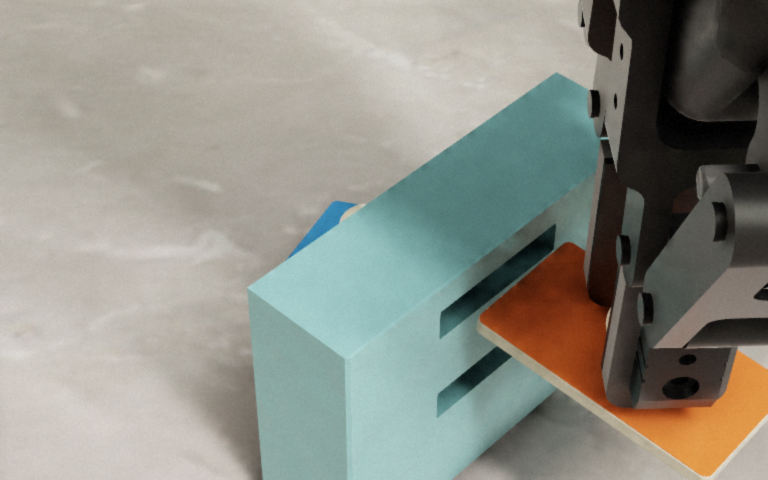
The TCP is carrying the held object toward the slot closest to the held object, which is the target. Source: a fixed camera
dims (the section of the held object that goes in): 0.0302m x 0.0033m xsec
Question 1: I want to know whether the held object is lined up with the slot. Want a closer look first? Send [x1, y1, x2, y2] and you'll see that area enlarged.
[338, 50, 768, 480]
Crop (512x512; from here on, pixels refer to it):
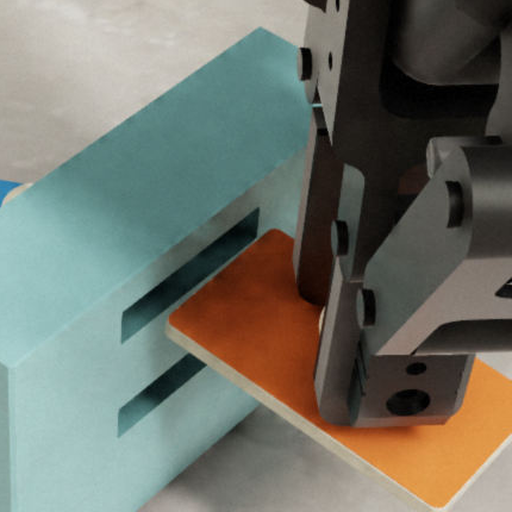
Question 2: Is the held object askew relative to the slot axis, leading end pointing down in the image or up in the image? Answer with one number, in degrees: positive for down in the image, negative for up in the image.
-1
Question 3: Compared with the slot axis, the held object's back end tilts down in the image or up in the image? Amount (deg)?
1° down
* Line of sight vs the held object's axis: 71°
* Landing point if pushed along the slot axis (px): [204, 268]
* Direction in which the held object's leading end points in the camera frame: [-0.75, -0.52, 0.40]
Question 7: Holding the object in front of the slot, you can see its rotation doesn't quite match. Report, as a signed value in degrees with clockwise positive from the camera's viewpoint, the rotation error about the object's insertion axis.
+2 degrees
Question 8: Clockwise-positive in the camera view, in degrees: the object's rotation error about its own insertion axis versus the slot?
2°
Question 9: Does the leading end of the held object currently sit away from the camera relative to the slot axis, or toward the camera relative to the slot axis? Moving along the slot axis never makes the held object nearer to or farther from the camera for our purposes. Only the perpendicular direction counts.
Away
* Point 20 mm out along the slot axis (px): [286, 335]
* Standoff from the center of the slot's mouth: 2.9 mm
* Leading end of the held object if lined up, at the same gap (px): [205, 282]
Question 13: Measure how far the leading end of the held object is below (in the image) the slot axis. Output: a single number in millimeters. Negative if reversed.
-1.9
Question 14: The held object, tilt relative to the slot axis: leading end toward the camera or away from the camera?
Toward
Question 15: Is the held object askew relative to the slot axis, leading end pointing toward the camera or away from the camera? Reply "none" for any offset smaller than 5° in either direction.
Toward
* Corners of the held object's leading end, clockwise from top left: [163, 319], [273, 224], [270, 238], [160, 332]
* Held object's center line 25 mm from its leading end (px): [341, 360]
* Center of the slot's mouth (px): [191, 273]
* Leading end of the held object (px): [218, 277]
